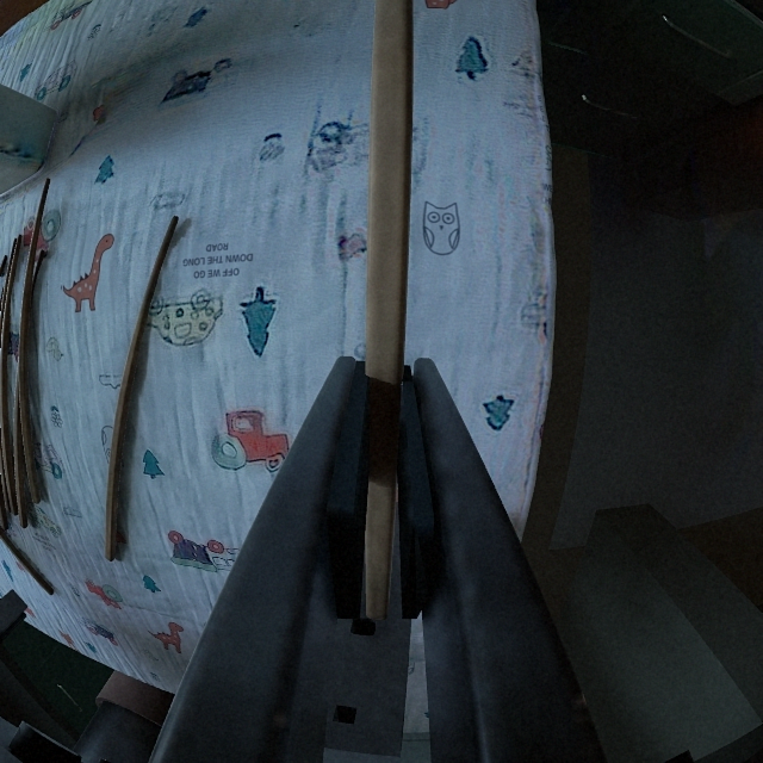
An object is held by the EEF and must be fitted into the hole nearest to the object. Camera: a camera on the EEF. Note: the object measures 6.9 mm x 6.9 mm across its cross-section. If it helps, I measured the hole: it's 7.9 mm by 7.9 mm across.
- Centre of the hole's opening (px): [363, 626]
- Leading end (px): [377, 613]
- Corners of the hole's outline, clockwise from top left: [353, 616], [376, 619], [374, 636], [349, 633]
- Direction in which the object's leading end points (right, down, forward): [-0.02, 0.90, 0.43]
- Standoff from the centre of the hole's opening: 4.6 mm
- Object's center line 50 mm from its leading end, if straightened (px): [381, 483]
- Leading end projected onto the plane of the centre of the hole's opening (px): [377, 622]

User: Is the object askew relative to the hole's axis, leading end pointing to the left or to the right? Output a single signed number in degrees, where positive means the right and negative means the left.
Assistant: 0.3

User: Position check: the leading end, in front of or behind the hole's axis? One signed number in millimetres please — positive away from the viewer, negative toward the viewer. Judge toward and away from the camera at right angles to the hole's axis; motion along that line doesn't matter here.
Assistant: 2.2

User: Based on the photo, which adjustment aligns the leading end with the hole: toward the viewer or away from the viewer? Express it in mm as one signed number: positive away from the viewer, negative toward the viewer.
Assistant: -2.2

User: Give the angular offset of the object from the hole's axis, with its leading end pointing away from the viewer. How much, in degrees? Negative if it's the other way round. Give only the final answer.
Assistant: 13.3

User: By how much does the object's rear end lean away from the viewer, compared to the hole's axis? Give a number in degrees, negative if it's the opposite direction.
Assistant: -13.3

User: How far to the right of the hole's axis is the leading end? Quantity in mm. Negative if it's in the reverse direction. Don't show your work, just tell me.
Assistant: 4.5

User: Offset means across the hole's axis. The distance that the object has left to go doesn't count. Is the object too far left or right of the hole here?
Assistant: right
